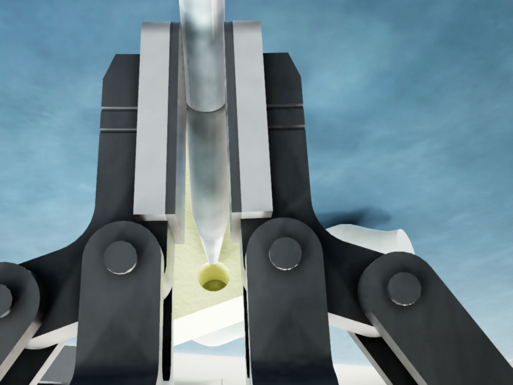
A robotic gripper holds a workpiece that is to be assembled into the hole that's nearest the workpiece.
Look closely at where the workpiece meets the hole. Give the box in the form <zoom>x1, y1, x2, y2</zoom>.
<zoom>100, 160, 260, 320</zoom>
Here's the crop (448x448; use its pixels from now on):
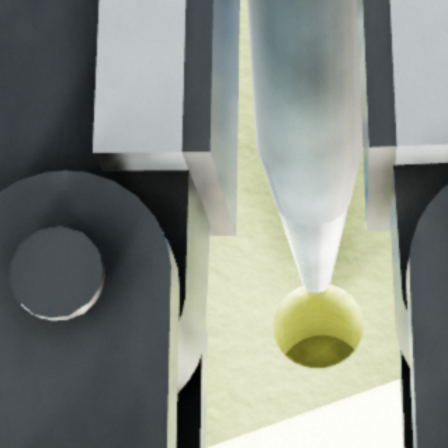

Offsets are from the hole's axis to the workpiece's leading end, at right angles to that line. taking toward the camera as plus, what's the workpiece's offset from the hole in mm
-4.3 mm

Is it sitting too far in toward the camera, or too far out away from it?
Too far out away from it
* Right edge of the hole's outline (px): (363, 321)
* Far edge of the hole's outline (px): (315, 283)
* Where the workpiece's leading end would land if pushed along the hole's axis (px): (316, 284)
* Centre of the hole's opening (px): (318, 325)

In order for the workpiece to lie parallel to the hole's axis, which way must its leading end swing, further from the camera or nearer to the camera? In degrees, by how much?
Further, 14.8 deg

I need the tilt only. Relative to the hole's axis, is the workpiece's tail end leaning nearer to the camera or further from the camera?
Further
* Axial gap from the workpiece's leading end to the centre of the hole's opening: 0.9 mm
